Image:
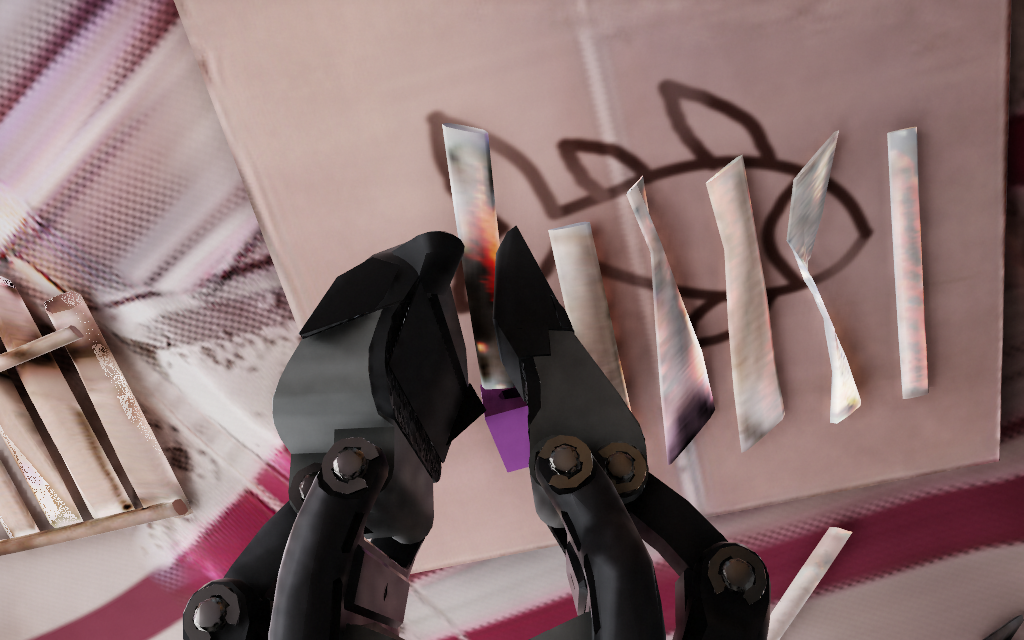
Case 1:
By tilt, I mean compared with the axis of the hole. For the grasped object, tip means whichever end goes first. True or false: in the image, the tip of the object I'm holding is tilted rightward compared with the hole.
False
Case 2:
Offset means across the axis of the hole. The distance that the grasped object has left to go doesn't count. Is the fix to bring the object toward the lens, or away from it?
Toward the lens, 2 mm.
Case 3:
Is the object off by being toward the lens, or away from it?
Away from the lens, 2 mm.
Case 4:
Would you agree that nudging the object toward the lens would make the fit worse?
No
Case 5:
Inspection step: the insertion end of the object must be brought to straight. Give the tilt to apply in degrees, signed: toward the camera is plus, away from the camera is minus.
-3°
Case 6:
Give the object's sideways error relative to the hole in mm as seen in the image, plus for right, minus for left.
-4 mm
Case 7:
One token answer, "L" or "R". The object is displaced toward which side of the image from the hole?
L
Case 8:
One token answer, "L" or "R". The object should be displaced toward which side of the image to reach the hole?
R
